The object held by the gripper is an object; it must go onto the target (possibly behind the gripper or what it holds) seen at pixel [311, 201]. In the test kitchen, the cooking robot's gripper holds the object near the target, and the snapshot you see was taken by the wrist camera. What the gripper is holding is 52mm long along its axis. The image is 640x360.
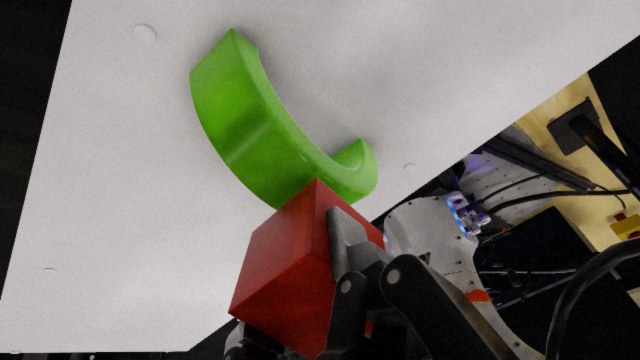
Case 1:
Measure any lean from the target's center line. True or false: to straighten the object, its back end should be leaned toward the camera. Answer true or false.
false

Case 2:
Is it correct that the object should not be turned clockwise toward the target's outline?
No

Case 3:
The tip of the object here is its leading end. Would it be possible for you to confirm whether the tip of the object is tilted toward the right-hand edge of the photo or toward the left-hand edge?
It is tilted toward the right-hand edge.

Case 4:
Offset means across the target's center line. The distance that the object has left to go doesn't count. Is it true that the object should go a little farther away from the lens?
No
